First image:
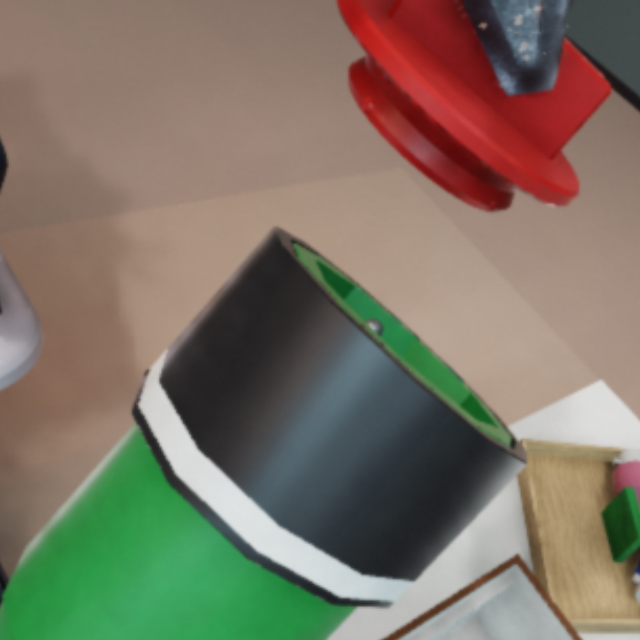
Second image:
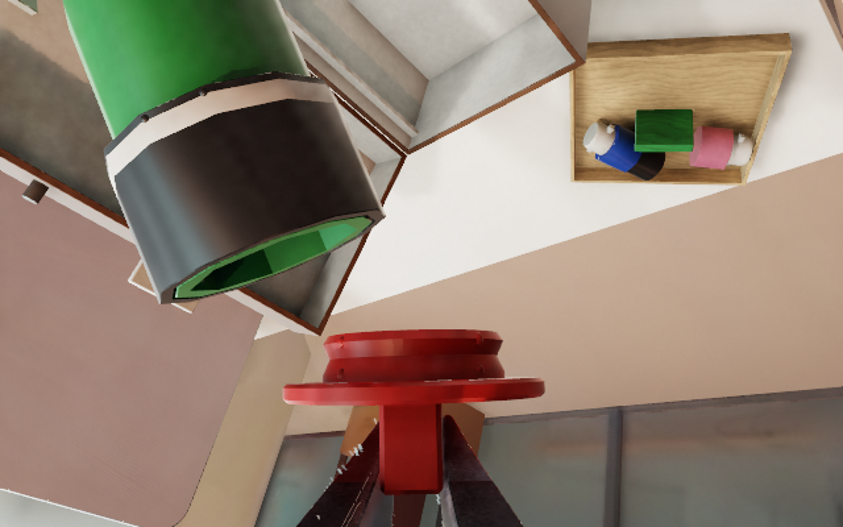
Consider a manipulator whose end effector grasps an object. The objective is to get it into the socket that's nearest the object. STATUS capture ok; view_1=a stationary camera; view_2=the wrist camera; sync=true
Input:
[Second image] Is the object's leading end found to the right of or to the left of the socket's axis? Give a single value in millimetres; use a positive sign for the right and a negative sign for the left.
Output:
23.2
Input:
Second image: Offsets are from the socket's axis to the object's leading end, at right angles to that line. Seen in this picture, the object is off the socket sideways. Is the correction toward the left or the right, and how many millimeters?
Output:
Toward the left, 23.2 mm
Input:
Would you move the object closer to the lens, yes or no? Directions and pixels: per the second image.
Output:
No
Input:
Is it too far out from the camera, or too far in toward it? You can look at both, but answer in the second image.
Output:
Too far in toward the camera, 20.5 mm.
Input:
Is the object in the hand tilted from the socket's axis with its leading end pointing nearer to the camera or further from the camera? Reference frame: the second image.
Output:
further
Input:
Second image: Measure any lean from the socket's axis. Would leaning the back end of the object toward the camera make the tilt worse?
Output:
Yes
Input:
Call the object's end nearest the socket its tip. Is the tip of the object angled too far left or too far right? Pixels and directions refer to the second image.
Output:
Too far right
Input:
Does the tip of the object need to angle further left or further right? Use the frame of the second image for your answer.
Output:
Further left
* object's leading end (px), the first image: [430, 143]
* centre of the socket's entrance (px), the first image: [409, 345]
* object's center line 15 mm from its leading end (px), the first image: [477, 81]
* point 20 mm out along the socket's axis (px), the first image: [483, 264]
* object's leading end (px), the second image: [413, 336]
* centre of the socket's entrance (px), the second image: [277, 259]
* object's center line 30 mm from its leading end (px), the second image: [416, 472]
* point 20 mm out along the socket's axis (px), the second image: [306, 329]
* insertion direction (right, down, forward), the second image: [-0.39, -0.92, 0.06]
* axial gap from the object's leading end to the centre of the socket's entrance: 31.5 mm
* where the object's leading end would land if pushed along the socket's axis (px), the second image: [360, 211]
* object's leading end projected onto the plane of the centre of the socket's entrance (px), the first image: [327, 258]
